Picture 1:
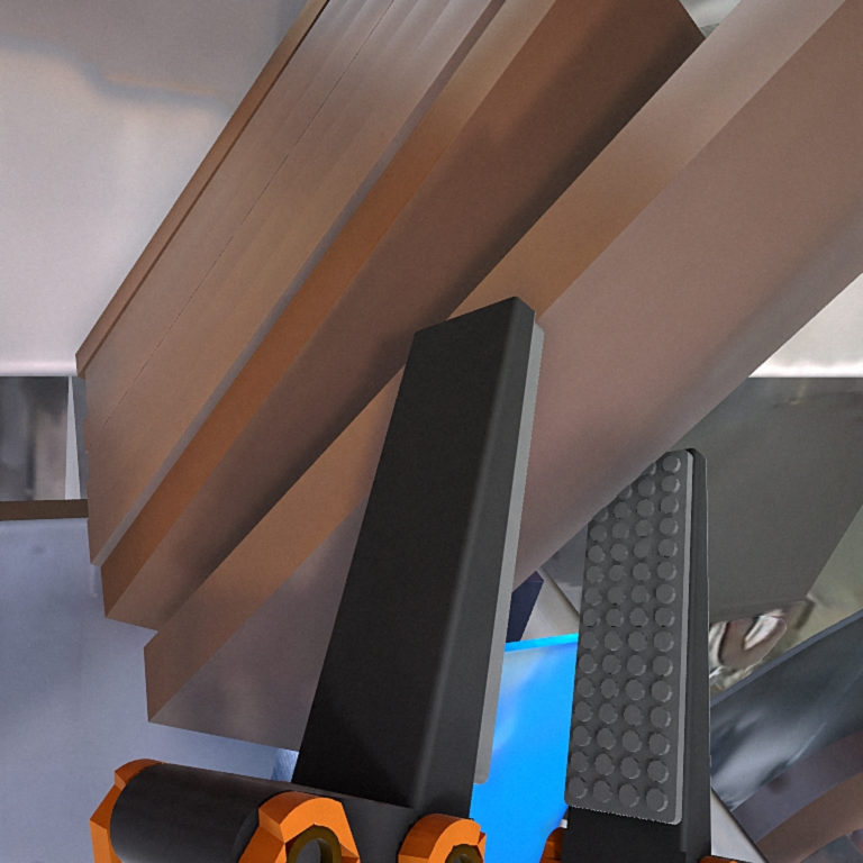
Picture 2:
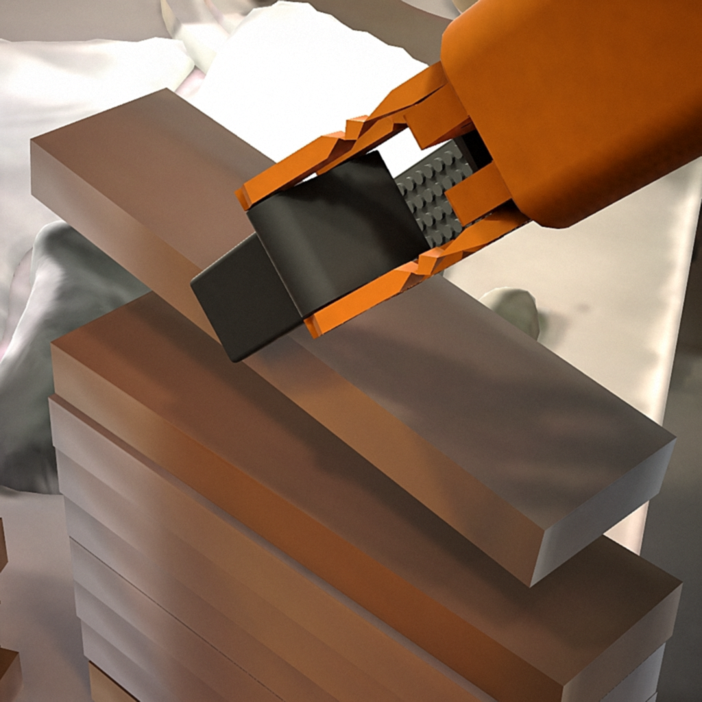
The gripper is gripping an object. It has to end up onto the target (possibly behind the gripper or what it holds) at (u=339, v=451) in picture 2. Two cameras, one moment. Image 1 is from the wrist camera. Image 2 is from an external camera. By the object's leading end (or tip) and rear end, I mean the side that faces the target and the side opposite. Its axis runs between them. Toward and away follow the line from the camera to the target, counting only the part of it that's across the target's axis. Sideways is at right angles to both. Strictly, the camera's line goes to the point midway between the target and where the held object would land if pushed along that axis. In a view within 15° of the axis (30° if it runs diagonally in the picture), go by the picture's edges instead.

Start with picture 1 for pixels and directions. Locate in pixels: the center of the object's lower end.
(514, 389)

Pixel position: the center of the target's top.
(411, 356)

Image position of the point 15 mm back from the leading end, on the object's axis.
(548, 437)

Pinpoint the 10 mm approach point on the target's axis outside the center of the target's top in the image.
(429, 377)

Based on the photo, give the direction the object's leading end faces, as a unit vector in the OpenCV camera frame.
[-0.32, -0.60, 0.74]

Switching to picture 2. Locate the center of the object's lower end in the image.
(320, 332)

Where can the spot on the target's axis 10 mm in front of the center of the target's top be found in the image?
(340, 420)

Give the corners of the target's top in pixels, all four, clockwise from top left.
(48, 342), (175, 277), (685, 581), (563, 688)

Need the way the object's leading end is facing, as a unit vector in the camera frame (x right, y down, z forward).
[-0.11, 0.76, 0.64]

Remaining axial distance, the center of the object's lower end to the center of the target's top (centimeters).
3.0 cm

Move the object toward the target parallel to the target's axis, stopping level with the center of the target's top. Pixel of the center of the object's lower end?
(318, 427)

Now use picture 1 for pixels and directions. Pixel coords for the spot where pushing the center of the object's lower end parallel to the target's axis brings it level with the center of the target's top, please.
(450, 325)

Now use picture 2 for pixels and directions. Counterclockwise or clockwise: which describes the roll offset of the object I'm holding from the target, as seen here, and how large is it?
Clockwise, 2°.

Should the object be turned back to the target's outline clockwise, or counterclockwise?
counterclockwise

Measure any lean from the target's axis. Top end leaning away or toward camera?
toward

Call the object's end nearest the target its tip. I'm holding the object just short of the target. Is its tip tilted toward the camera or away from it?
Away from the camera.

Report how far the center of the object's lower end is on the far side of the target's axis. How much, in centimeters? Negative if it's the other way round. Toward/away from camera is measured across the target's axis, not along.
0.9

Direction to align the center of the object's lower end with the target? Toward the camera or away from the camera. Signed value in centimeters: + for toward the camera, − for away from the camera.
0.9

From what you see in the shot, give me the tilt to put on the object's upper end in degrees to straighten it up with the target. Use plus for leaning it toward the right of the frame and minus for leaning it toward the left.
-5°

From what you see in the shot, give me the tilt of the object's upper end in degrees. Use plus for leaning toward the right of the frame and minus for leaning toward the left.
5°
